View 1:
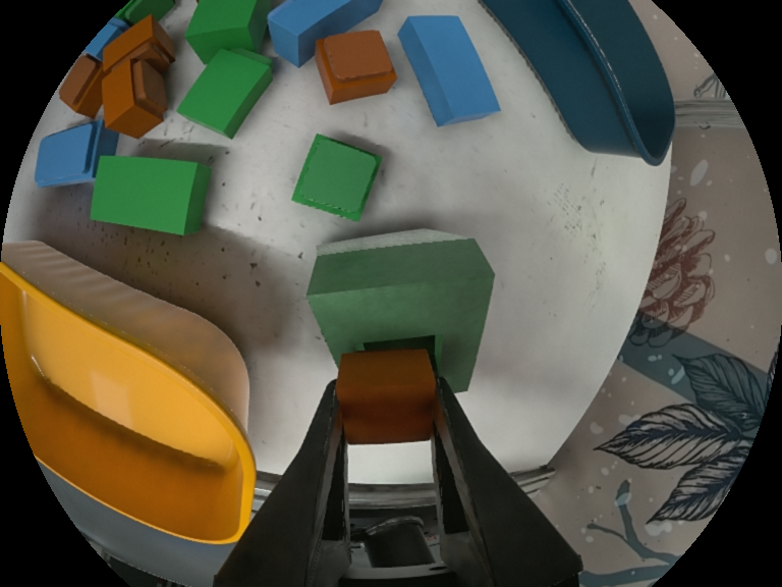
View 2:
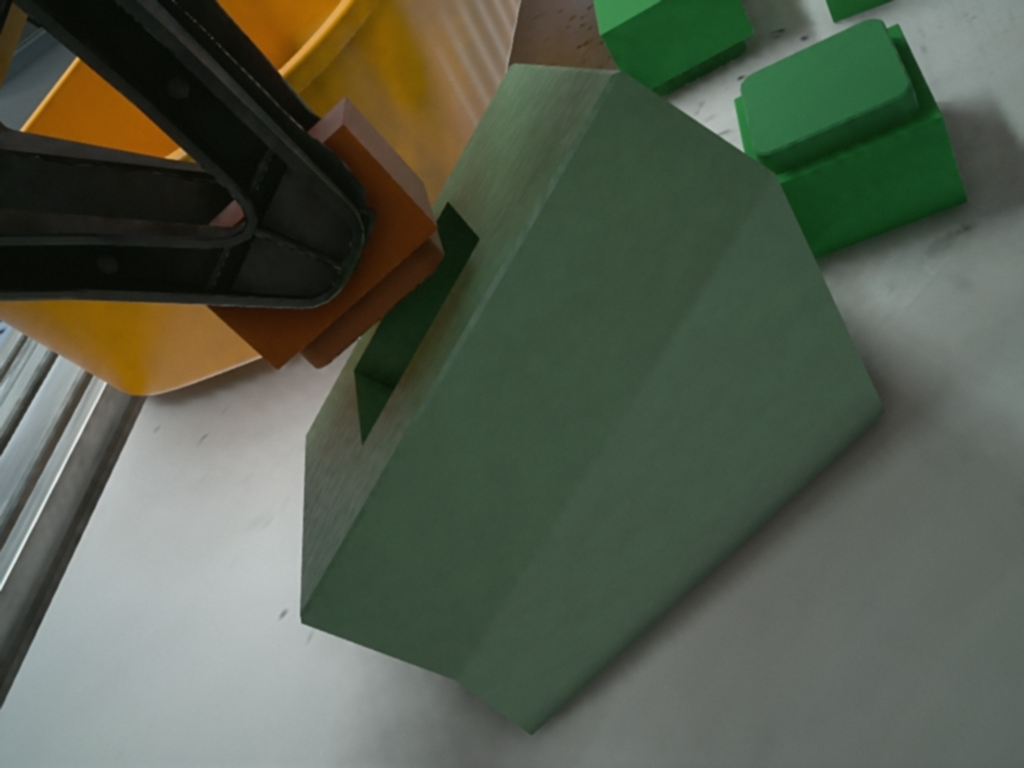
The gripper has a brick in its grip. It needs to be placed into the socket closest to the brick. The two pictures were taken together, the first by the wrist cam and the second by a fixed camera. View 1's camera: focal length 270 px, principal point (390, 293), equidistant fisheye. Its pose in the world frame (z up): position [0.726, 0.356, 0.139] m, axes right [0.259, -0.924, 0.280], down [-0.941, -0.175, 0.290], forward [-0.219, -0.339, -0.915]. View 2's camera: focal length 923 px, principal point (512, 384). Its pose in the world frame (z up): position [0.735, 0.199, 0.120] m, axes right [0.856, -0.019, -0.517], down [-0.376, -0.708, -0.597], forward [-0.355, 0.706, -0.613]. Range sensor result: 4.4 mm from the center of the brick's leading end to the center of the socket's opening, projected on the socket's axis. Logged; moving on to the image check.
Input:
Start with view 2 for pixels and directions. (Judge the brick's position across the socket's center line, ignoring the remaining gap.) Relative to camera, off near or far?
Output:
Far
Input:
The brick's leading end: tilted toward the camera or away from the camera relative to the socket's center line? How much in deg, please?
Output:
Away, 5 degrees
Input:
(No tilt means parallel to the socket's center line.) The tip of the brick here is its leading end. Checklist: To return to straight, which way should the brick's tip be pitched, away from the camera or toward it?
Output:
The tip should be pitched 5° toward the camera.
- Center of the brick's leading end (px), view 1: (385, 374)
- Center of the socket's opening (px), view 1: (401, 363)
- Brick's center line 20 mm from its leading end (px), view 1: (387, 409)
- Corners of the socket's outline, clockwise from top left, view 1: (353, 343), (442, 333), (439, 378), (368, 386)
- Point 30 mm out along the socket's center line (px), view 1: (407, 430)
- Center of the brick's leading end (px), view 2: (379, 292)
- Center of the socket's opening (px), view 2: (408, 313)
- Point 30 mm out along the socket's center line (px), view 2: (226, 219)
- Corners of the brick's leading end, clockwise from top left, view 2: (322, 317), (434, 217), (447, 261), (315, 376)
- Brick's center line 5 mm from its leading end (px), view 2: (357, 270)
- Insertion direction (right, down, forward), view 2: [0.84, 0.43, 0.33]
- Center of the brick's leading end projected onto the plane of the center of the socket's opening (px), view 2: (403, 304)
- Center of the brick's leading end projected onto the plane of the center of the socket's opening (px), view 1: (384, 366)
